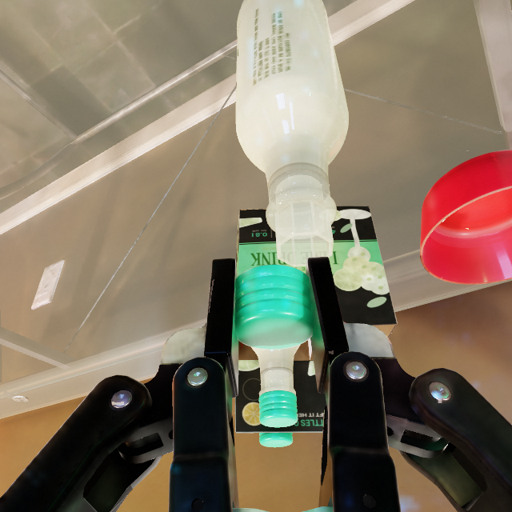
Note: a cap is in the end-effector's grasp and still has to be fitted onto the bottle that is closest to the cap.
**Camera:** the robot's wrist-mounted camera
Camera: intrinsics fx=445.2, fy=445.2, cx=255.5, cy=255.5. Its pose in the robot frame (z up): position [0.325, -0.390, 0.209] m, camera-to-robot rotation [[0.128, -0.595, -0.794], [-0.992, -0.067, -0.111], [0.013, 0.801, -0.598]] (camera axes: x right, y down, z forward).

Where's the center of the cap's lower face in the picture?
(272, 285)
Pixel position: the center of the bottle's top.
(304, 250)
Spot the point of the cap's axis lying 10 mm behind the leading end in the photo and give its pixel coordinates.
(273, 312)
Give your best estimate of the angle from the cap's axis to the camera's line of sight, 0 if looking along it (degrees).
59
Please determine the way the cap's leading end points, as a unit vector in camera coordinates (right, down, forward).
[-0.01, -0.82, 0.58]
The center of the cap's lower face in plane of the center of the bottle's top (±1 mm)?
no
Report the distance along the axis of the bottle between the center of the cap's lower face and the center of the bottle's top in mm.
12.7 mm
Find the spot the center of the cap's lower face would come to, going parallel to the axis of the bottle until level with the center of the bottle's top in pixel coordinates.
(270, 253)
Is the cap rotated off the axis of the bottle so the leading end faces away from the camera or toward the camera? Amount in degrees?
1° toward
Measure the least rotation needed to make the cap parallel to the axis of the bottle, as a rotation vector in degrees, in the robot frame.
[0, 1, 0]
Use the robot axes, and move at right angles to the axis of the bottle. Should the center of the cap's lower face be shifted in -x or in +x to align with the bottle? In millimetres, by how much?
3.3 mm +x
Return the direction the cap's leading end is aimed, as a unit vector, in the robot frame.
[0.03, 0.00, -1.00]
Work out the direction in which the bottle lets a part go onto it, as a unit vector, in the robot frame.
[0.00, 0.00, -1.00]
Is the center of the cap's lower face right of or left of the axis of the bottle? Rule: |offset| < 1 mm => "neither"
left
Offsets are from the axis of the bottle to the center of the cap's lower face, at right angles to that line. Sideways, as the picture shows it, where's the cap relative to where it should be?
Too far left
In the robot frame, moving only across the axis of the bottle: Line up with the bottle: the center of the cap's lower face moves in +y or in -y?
-y
